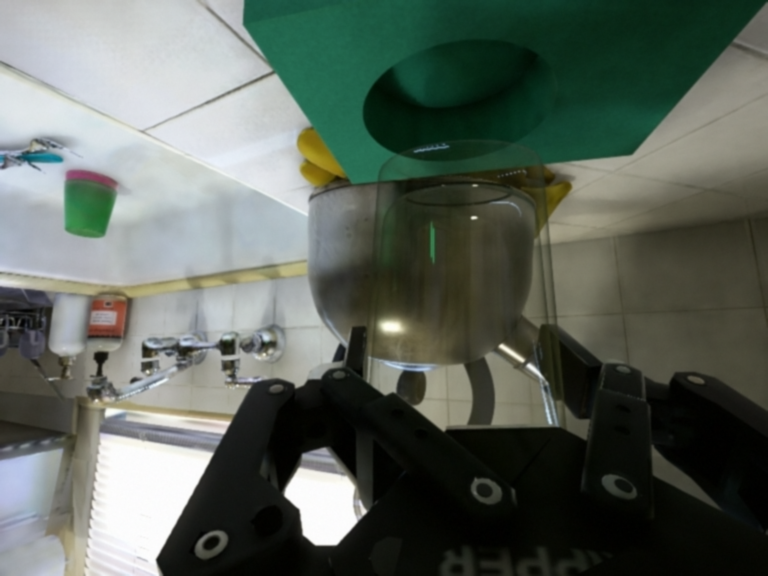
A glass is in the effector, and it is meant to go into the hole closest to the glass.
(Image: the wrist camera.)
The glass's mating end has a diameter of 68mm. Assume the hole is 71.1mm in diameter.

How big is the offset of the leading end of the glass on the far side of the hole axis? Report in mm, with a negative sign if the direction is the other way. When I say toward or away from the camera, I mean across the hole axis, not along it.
10
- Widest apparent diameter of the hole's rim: 196 px
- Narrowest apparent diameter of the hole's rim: 118 px
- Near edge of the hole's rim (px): (452, 41)
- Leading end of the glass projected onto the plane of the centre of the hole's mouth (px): (455, 130)
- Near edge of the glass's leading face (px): (454, 137)
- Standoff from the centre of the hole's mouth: 15 mm
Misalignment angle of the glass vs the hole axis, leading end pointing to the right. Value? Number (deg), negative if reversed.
2
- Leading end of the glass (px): (456, 164)
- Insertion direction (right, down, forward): [-0.01, -0.99, 0.16]
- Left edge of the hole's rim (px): (365, 127)
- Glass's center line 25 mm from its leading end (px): (457, 226)
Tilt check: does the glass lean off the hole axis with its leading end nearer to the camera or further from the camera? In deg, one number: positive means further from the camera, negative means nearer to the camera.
-11
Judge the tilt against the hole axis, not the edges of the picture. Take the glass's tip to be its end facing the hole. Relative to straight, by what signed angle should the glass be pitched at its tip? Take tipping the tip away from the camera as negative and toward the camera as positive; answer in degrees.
-11°
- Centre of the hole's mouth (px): (455, 115)
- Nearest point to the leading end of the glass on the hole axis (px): (456, 151)
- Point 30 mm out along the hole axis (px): (458, 189)
